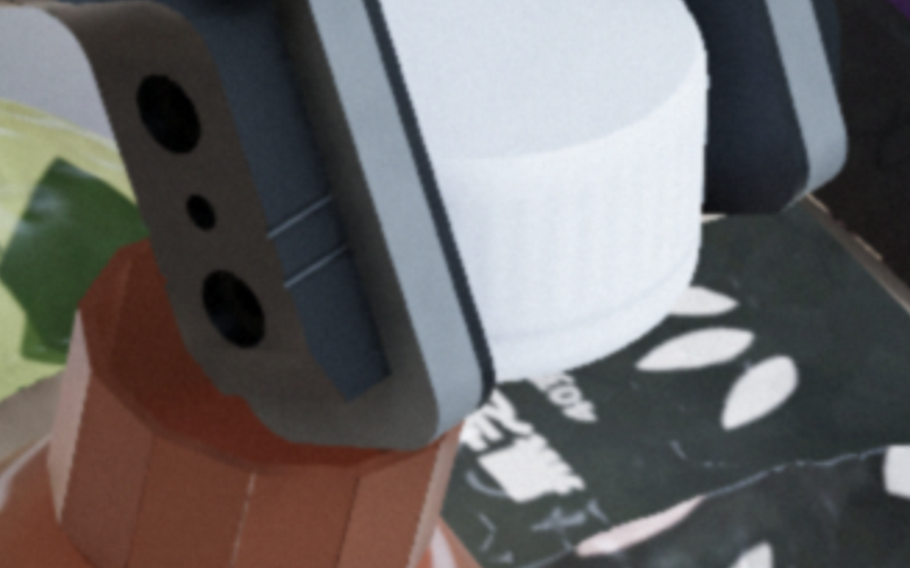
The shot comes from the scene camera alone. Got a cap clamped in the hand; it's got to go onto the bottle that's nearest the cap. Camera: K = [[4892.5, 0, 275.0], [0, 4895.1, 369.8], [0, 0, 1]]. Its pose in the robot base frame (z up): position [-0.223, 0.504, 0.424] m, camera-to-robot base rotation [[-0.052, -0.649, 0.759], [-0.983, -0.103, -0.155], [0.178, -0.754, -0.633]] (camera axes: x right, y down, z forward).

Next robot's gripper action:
Tilt the cap's tail end 11 degrees right and 4 degrees closer to the camera, pivoting on its bottom. Shift the cap 13 mm left and 3 mm closer to the camera. Then push it straight on.
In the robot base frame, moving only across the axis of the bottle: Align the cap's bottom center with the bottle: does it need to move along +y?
yes
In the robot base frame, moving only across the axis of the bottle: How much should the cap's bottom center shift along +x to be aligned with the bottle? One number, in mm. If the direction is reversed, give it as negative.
0
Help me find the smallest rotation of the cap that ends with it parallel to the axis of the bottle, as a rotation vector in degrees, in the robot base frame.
[10, -6, 0]
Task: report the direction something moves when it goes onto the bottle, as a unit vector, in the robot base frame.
[0.00, 0.00, -1.00]
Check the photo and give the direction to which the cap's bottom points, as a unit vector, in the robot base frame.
[-0.10, -0.18, -0.98]
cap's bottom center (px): (459, 255)
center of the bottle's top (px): (276, 345)
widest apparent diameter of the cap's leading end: 474 px
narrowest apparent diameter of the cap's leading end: 259 px
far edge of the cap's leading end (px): (490, 131)
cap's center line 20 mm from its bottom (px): (463, 44)
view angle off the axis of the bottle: 51 degrees
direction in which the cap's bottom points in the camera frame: [0.00, 0.82, 0.57]
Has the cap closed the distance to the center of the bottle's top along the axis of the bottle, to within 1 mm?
no
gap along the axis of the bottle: 11 mm
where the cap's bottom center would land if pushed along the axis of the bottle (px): (431, 360)
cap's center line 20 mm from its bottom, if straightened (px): (510, 60)
